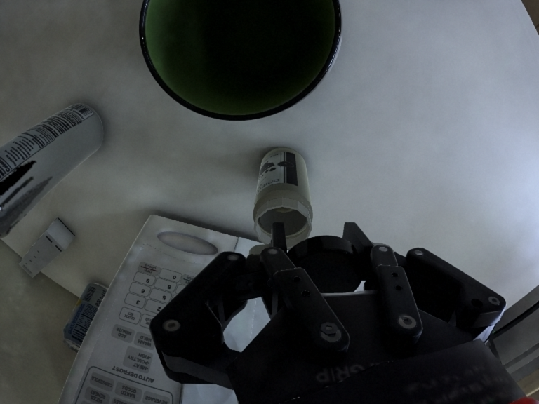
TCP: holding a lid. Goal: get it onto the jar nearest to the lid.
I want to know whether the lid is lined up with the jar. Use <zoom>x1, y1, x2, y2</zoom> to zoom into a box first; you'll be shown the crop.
<zoom>240, 140, 420, 320</zoom>
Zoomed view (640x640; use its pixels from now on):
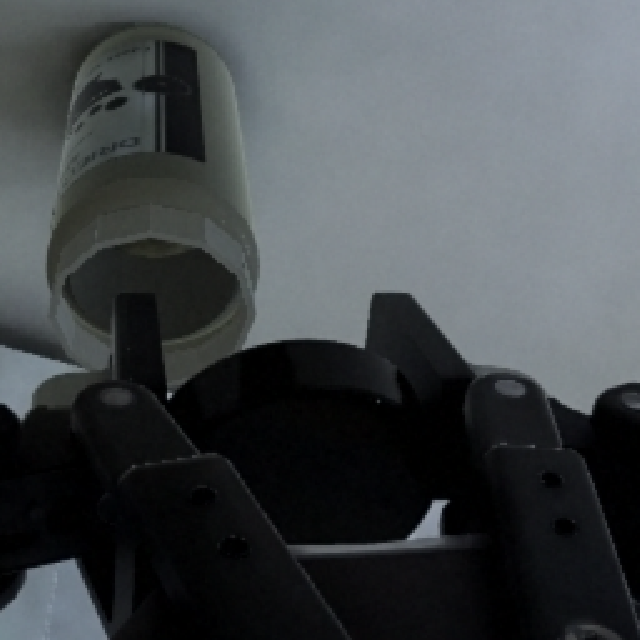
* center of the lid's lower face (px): (286, 449)
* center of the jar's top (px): (152, 316)
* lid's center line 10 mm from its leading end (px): (296, 495)
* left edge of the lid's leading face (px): (146, 464)
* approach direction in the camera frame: [0.05, -0.57, 0.82]
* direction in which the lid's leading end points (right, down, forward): [-0.01, -0.50, 0.87]
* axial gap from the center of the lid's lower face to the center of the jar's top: 36 mm
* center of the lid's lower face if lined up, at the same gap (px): (150, 460)
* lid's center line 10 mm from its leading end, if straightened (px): (292, 498)
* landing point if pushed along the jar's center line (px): (268, 305)
